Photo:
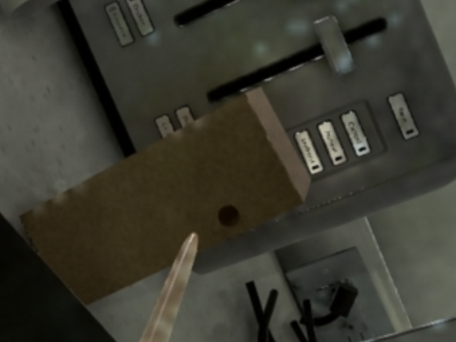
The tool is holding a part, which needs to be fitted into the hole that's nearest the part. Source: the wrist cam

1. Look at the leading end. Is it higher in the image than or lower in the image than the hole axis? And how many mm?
Higher, 0.5 mm

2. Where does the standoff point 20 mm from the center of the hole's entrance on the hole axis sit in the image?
(218, 230)

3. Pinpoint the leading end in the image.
(194, 235)

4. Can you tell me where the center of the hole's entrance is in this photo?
(228, 216)

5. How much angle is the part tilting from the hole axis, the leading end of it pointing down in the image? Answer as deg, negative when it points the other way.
-1

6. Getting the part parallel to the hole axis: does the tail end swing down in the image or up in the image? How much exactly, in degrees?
Up, 1 deg

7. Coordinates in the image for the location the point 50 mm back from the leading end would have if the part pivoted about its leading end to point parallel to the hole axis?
(150, 288)

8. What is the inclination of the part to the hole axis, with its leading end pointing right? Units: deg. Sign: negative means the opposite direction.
-7

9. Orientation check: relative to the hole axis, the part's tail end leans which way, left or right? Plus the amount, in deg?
Right, 7 deg
